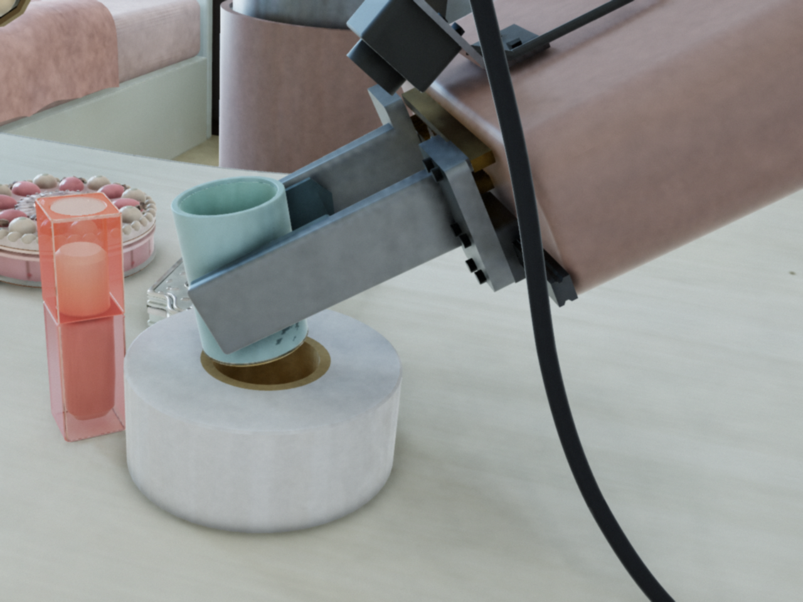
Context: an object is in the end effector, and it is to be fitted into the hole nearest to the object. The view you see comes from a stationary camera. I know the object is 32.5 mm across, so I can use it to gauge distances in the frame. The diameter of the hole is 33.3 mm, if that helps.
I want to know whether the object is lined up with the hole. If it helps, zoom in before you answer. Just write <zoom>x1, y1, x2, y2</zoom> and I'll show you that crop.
<zoom>70, 100, 380, 410</zoom>
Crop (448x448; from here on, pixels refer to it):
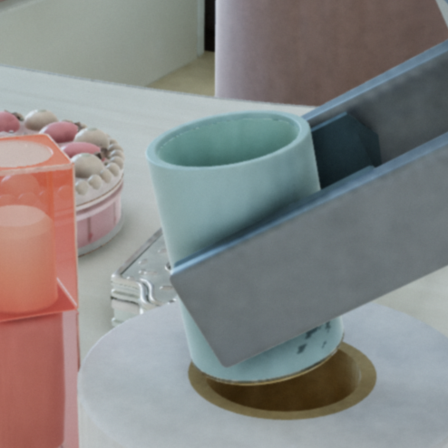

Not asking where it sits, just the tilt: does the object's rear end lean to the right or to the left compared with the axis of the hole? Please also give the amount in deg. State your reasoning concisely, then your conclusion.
Leading end at (269, 348)
30 mm back along its center line: (244, 220)
If it were straight, that would be at (273, 217)
The difference has a component of 29.0 px to the left
At about 5.0 px/mm, that's 29.0 / 5.0 = 5.8 mm
Its rear end leans asin(5.8 / 30) = 11° that way, so its leading end points to the right
Answer: Left, 11°

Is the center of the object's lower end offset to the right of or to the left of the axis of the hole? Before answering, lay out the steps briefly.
Leading end at (269, 348), hole at (283, 372)
Gap along the axis ≈ 5.8 mm
Pushed straight in, it lands at (268, 371)
Its miss has a component of 15.1 px to the left
Scale that way ≈ 4.72 px/mm
Offset = 15.1 / 4.72 = 3.2 mm
Answer: Left

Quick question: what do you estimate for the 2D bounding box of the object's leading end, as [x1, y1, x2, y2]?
[192, 311, 345, 388]

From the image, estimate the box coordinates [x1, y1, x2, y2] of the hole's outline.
[204, 336, 361, 411]

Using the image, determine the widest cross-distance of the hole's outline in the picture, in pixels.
157 px

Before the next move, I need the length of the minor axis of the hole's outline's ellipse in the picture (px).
75 px

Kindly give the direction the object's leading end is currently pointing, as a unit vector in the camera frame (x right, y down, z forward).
[0.10, 0.88, 0.46]

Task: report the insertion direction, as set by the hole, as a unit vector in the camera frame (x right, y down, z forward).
[-0.09, 0.90, 0.42]
